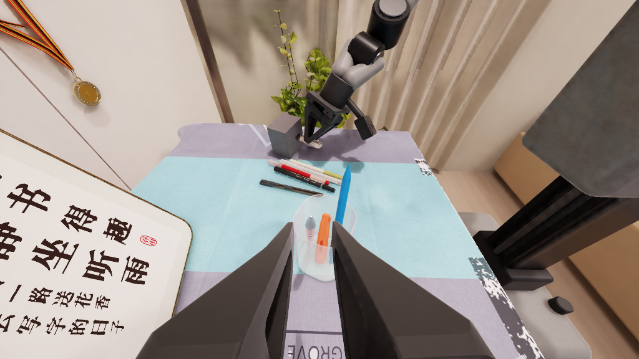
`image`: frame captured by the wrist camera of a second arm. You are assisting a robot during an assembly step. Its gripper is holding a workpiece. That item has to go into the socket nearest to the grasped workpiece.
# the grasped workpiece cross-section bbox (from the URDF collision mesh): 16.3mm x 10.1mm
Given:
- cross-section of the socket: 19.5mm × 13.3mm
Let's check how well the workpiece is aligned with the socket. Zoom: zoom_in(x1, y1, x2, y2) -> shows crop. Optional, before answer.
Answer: zoom_in(260, 90, 360, 190)
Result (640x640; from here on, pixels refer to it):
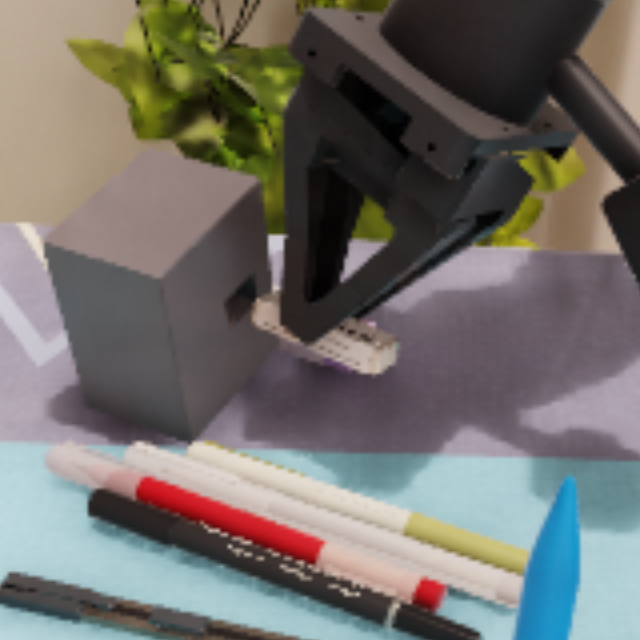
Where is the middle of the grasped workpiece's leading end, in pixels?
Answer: (265, 305)
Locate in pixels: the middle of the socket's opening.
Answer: (241, 301)
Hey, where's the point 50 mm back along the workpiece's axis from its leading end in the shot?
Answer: (385, 357)
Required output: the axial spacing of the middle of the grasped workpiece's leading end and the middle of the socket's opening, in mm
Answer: 9.9 mm
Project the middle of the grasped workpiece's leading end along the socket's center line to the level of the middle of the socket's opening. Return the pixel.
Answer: (241, 297)
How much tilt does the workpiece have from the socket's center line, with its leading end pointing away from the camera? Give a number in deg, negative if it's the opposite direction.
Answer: -1.0
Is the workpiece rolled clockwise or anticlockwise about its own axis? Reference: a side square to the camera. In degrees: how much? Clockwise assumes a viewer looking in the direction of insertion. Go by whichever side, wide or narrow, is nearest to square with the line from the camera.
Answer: Hard to tell from this view: somewhere between 8.0° clockwise and 33.0° anticlockwise. A closer look or another angle would help.
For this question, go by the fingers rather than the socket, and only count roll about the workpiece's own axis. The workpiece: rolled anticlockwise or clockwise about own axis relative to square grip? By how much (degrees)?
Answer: Can't tell exactly from this view: probably between 24.0° clockwise and 17.0° anticlockwise. A closer look or another angle would help.
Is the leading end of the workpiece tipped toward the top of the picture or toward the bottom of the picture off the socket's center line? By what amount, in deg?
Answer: Up, 5.3°
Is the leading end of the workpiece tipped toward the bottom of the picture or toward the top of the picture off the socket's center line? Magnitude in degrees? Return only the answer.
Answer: Up, 5.3°
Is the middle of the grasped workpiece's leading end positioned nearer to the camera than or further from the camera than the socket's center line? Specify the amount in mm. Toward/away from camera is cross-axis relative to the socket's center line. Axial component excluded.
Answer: Can't tell exactly from this view: somewhere between 4.0 mm nearer and 9.0 mm further. A closer look or another angle would help.
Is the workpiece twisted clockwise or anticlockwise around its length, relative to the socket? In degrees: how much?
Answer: Unclear from this view: somewhere between 28.0° clockwise and 13.0° anticlockwise. A closer look or another angle would help.
